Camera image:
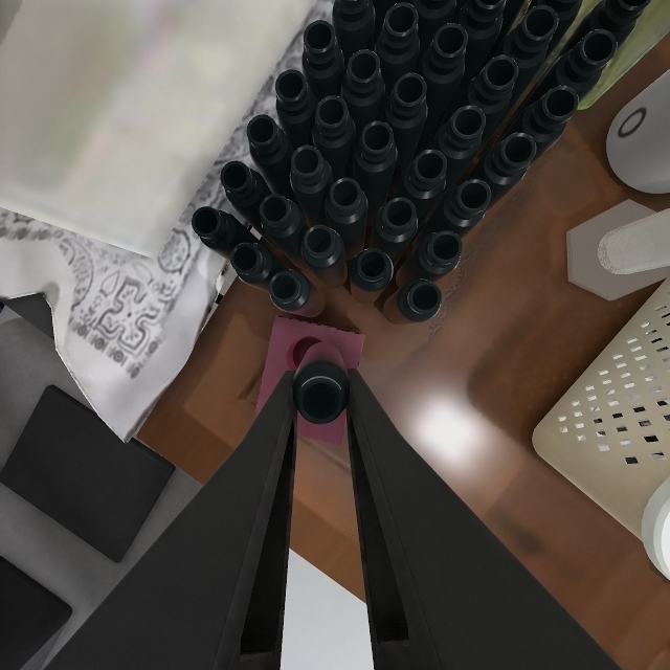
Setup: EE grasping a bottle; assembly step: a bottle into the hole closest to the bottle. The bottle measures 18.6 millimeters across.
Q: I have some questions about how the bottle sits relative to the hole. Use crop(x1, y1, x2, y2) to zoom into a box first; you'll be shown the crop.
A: crop(280, 300, 420, 440)
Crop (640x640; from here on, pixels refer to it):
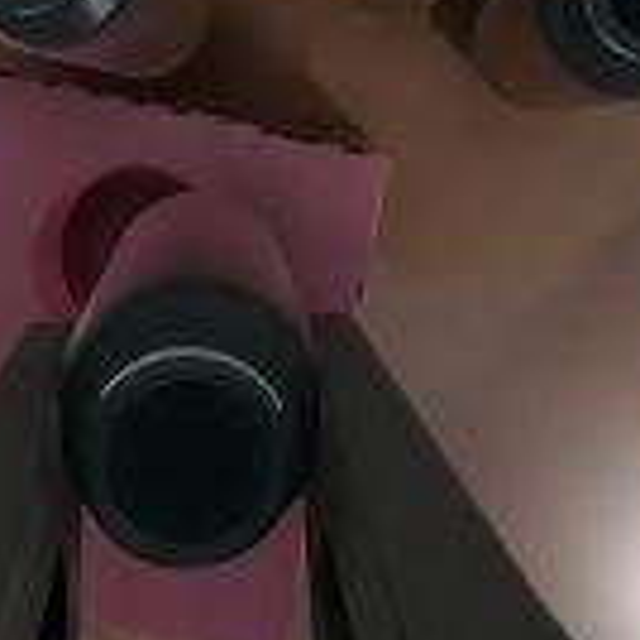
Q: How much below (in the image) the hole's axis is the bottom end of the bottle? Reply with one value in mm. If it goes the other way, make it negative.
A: 0.7
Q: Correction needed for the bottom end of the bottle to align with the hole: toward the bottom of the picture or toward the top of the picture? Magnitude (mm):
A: up, 0.7 mm
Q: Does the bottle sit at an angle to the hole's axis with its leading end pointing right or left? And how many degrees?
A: left, 6 degrees
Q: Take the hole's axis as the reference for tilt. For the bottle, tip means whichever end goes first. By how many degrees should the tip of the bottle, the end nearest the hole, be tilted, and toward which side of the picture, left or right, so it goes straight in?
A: 6° to the right
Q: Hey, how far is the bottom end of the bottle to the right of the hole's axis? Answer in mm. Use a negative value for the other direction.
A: 8.3
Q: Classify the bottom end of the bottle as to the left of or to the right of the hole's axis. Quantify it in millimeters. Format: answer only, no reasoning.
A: right, 8.3 mm
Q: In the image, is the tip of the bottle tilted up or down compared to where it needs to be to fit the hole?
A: up
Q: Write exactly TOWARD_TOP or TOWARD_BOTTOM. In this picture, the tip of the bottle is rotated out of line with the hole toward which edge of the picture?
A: TOWARD_TOP
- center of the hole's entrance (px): (129, 265)
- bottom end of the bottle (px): (198, 275)
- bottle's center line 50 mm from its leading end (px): (191, 400)
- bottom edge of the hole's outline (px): (130, 366)
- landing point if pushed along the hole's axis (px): (201, 272)
